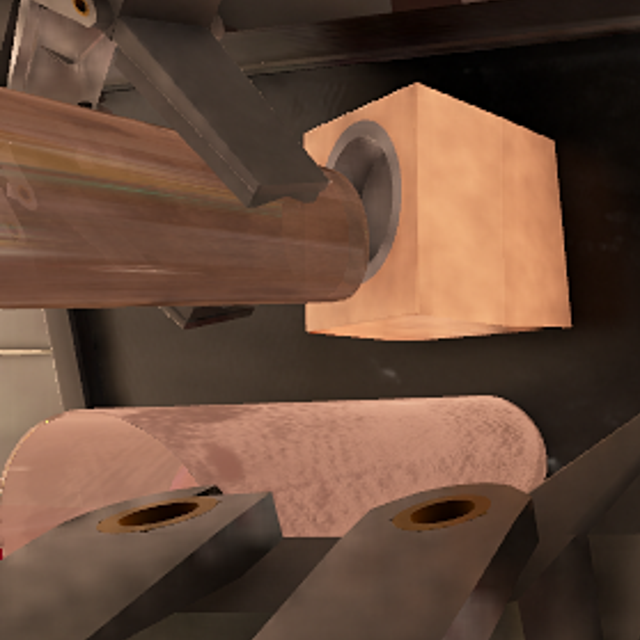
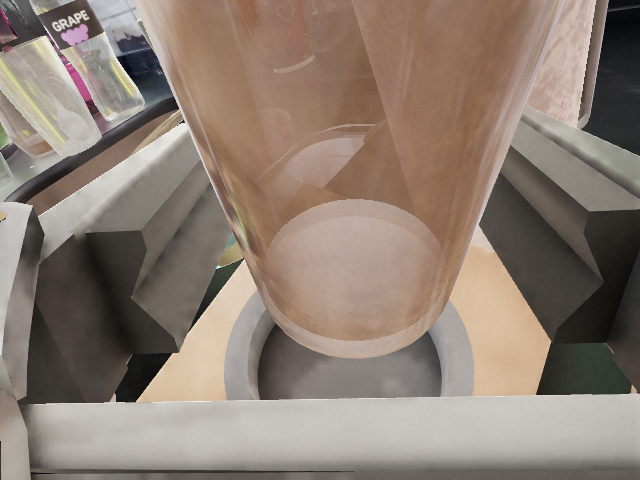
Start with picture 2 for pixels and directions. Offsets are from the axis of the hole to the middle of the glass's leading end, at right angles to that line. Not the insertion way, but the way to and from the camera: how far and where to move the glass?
18 mm closer to the camera
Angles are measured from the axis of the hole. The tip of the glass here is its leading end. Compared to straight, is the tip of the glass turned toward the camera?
Yes
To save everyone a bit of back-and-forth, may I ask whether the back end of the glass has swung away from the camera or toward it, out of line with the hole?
Away
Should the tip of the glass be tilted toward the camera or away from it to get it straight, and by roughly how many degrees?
Away from the camera, 7.1°
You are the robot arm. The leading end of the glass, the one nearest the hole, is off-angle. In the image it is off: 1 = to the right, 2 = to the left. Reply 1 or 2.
2
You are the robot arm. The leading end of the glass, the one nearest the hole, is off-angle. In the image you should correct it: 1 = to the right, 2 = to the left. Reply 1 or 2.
1
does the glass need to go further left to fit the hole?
yes
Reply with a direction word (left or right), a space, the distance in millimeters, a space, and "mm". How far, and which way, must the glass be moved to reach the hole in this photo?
left 4 mm
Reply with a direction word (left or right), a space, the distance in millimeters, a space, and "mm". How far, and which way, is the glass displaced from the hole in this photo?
right 4 mm
